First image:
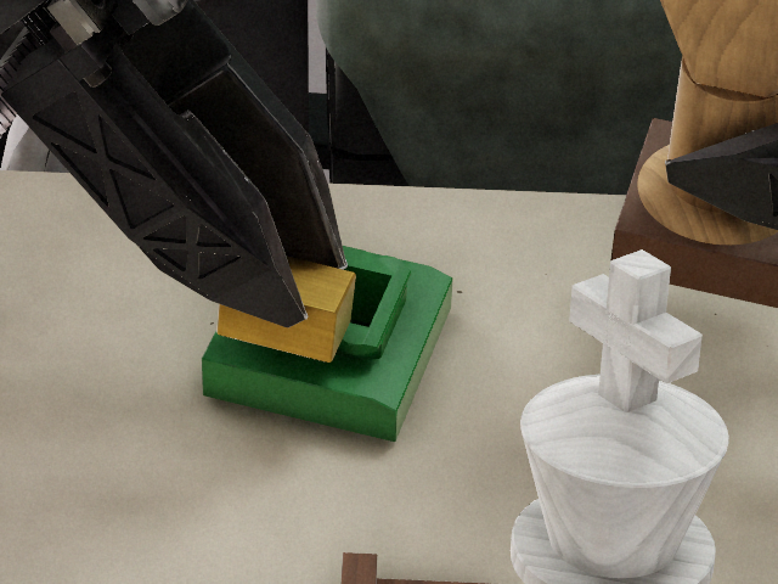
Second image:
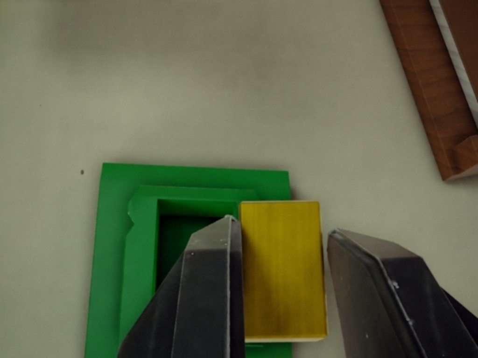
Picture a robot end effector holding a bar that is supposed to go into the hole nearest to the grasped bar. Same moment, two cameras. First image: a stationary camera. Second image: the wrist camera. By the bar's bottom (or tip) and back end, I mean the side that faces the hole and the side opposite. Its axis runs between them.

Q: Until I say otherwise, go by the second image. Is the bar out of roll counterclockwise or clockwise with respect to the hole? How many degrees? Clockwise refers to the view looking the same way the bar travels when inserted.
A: Counterclockwise, 1.4°

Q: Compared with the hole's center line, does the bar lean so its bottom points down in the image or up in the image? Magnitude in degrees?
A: Down, 2.5°

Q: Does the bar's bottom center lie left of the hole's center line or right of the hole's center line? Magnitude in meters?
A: Right, 0.0175 m

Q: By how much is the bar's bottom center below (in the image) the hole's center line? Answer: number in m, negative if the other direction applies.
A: +0.0033

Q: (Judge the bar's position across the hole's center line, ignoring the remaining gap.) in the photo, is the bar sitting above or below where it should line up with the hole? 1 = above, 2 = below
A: 2

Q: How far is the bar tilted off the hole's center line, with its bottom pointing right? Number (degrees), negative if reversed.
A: +6.9

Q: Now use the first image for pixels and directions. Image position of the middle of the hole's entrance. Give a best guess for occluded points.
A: [321, 287]

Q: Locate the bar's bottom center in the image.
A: [283, 329]

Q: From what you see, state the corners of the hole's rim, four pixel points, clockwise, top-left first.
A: [275, 248], [392, 275], [369, 327], [249, 299]

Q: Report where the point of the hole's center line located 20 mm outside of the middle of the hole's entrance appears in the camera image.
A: [322, 220]

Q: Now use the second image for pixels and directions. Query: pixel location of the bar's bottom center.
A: [277, 277]

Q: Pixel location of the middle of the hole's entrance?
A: [194, 262]

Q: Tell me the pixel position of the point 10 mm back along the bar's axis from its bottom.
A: [280, 270]

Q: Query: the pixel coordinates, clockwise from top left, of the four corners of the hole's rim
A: [156, 198], [236, 201], [234, 330], [149, 328]

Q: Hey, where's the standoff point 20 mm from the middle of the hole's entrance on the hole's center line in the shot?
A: [198, 248]

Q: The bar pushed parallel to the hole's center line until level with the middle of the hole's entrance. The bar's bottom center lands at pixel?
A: [275, 279]

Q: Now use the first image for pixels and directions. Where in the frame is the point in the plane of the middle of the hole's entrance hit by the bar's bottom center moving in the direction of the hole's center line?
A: [283, 337]
